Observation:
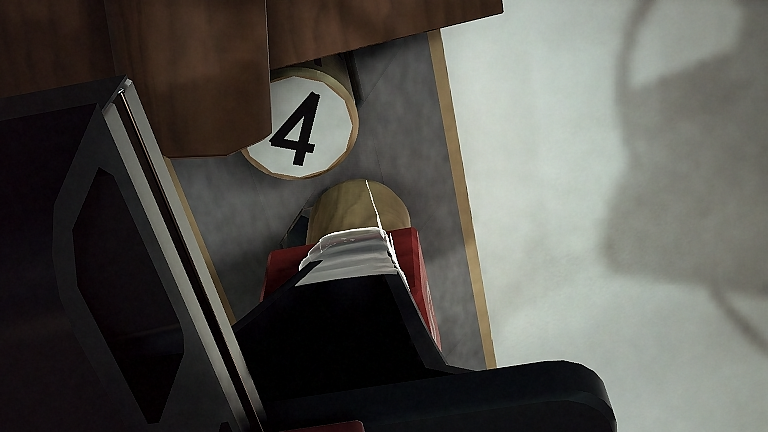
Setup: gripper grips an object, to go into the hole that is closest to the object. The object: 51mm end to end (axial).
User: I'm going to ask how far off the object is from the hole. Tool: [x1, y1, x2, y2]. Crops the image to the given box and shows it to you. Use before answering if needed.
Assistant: [230, 40, 540, 350]
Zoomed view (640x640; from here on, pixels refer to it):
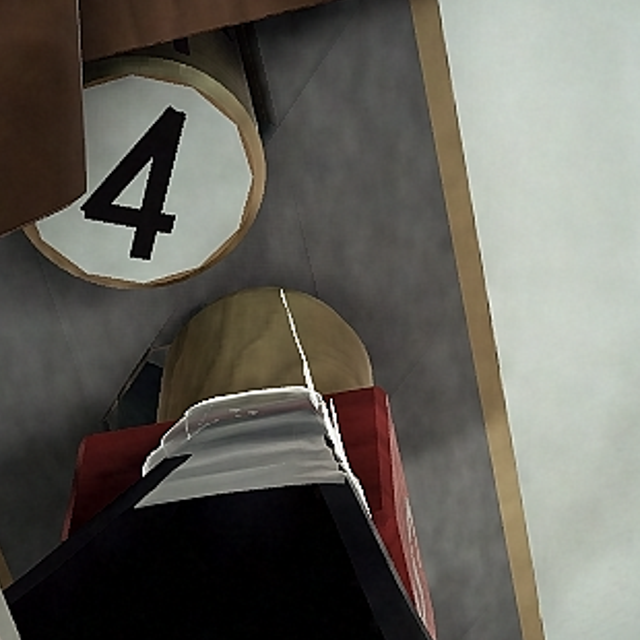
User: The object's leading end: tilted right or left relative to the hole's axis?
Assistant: right
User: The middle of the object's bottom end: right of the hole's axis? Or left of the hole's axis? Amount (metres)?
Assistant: 0.0063 m right
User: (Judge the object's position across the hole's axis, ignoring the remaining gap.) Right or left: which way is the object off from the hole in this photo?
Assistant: It's off to the right.
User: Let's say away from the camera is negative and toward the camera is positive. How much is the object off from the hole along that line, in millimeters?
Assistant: +10.7 mm
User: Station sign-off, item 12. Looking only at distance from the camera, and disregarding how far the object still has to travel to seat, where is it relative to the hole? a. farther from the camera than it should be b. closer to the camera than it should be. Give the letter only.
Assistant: b
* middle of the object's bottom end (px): [268, 364]
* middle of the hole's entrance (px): [226, 435]
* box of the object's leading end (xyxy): [173, 281, 363, 441]
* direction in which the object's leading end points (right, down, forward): [-0.01, -0.54, 0.84]
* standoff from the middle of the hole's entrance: 0.0023 m
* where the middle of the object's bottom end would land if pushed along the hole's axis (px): [266, 353]
